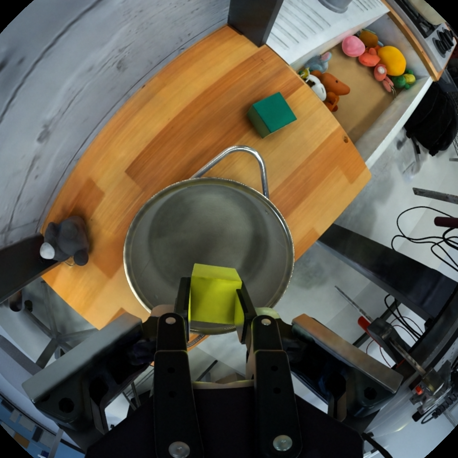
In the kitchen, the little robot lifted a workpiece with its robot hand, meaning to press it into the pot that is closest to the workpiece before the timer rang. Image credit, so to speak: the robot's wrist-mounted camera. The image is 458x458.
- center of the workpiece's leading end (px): (212, 285)
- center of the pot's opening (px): (209, 269)
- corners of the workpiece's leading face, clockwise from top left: (194, 262), (235, 268), (229, 305), (189, 300)
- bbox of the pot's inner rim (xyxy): [126, 180, 291, 333]
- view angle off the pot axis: 26°
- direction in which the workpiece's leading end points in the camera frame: [-0.11, -0.08, 0.99]
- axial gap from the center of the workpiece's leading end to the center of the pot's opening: 5 mm
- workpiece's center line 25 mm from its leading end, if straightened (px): (213, 305)
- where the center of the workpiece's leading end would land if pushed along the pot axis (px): (212, 281)
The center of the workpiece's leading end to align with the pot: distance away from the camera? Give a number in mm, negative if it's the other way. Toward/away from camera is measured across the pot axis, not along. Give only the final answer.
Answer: -10
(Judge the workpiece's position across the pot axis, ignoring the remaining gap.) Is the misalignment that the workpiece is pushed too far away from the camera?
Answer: Yes
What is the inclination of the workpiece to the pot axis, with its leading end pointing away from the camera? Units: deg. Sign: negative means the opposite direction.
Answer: 10
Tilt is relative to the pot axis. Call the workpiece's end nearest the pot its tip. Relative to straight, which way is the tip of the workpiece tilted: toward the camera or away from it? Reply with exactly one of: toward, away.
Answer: away
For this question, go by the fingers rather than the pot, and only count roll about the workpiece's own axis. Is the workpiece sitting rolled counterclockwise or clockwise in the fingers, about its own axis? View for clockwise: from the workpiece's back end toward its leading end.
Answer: clockwise
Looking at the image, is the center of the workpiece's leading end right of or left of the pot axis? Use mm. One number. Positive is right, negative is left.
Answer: 2
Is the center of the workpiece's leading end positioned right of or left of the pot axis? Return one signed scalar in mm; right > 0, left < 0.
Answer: 2
